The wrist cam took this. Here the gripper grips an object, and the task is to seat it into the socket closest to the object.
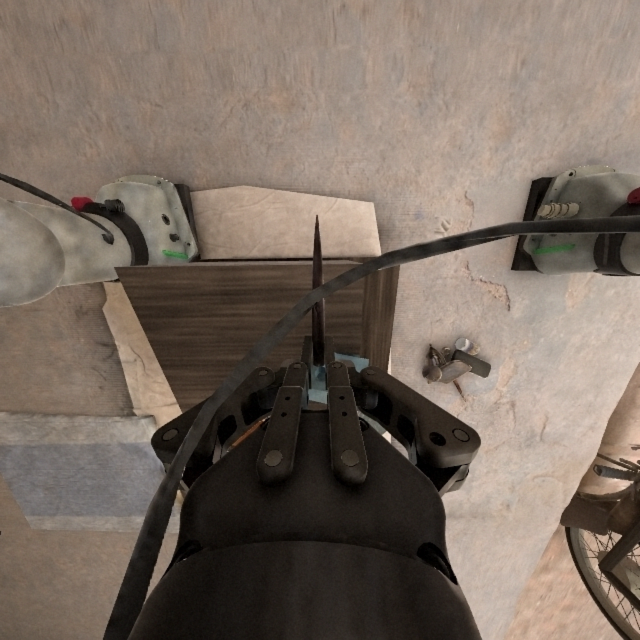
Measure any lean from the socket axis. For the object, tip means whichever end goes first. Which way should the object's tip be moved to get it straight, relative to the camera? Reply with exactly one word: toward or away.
away

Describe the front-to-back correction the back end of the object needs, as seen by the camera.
Leaning toward the camera

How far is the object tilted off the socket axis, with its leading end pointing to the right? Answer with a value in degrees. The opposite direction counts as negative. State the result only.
-1

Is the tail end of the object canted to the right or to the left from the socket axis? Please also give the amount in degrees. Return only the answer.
1° right

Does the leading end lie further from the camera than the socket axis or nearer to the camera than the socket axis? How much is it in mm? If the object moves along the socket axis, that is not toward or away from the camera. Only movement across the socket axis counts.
5 mm nearer
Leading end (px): [318, 362]
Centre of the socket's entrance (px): [323, 373]
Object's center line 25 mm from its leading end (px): [318, 336]
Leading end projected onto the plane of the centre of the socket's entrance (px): [319, 378]
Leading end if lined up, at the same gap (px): [323, 357]
